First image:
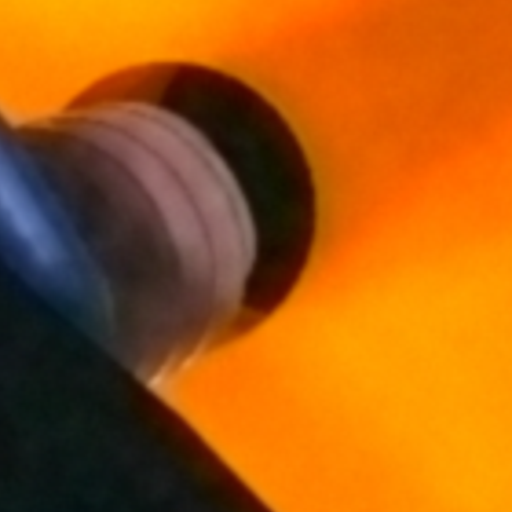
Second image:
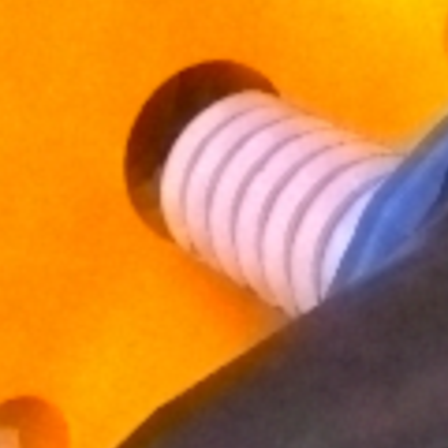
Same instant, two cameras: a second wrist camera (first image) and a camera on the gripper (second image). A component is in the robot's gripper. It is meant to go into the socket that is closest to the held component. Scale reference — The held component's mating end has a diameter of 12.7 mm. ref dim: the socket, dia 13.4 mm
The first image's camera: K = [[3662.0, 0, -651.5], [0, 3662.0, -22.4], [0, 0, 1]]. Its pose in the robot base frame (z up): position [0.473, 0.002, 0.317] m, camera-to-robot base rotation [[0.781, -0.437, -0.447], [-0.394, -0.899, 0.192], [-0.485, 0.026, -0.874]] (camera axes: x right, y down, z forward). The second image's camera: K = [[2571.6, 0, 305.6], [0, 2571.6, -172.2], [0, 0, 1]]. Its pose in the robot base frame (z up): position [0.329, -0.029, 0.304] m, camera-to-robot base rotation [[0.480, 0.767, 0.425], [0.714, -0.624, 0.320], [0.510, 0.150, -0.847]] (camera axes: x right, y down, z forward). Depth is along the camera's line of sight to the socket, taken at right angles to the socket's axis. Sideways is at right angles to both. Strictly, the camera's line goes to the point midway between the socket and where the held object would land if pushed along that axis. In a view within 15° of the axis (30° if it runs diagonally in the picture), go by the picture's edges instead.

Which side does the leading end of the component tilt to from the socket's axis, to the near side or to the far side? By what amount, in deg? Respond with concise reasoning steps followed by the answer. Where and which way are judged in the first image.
If it were straight, the component would be seen about 18° from end-on
It's seen about 22° from end-on
Its rear end leans 22 - 18 = 4° to the far side, so its leading end points to the near side
Answer: 4° to the near side
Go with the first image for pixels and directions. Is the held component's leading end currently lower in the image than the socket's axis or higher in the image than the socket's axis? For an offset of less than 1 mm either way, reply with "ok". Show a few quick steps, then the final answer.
Leading end at [144, 216], socket at [169, 205]
Gap along the axis ≈ 3.6 mm
Pushed straight in, it lands at [166, 209]
Its miss has a component of 3.2 px toward the bottom of the picture
Scale that way ≈ 21.52 px/mm
Offset = 3.2 / 21.52 = 0.1 mm
Answer: ok
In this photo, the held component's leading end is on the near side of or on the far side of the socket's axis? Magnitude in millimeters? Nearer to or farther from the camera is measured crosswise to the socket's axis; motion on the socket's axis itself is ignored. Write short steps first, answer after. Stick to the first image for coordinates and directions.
The first image: leading end at [144, 216], socket at [169, 205]
The second image: leading end at [232, 165], socket at [210, 153]
Let g be the gap along the axis, d the offset away from the first image's camera, and s the offset downward in the first image
s ≈ 0.2 mm
In the first image it looks 1.3 mm out along the axis: 0.29 g + 0.96 d = 1.3
In the second image it looks 1.7 mm out along the axis: 0.54 g - 0.71 d - 0.44 s = 1.7
Solving: g = 3.6 mm, d = 0.3 mm
Answer: 0.3 mm to the far side
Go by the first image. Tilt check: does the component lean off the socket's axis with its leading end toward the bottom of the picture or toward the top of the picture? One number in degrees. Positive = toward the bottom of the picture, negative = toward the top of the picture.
-3
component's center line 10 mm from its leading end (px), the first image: [62, 249]
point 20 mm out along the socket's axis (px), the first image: [32, 243]
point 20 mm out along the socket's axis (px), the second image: [358, 232]
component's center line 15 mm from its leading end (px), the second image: [328, 215]
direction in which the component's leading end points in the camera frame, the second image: [-0.44, -0.10, 0.89]
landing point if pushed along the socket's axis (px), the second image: [207, 152]
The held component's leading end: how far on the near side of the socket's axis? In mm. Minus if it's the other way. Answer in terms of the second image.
0.3
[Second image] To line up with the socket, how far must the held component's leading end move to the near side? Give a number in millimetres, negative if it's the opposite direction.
-0.3
